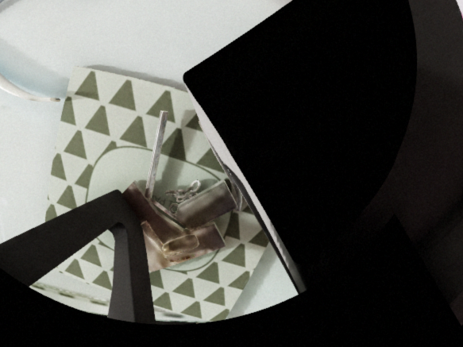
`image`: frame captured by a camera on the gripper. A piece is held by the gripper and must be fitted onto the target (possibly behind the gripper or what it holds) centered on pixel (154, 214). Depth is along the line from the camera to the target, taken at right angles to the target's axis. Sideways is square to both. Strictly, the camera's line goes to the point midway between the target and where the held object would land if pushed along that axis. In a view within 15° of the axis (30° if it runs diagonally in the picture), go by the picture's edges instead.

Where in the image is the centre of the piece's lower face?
[175, 203]
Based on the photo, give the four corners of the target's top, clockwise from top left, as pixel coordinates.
[72, 60], [315, 134], [222, 326], [41, 264]
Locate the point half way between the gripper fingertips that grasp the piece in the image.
[171, 176]
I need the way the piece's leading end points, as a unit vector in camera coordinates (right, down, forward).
[0.12, -0.26, 0.96]
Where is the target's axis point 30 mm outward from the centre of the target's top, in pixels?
[135, 254]
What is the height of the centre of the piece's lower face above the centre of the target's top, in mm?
0.8 mm
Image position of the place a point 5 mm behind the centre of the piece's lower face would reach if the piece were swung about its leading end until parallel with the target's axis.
[174, 208]
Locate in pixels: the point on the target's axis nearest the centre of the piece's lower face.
[154, 214]
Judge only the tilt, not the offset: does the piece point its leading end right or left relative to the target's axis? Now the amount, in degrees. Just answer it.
0 deg
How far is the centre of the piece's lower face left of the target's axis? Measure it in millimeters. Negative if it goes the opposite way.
-5.9
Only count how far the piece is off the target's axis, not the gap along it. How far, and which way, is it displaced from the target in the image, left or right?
5.9 mm right
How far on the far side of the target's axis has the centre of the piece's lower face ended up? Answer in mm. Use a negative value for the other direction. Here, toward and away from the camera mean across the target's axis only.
-7.6
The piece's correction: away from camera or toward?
Away from the camera.
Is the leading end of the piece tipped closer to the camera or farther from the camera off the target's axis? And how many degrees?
0 deg
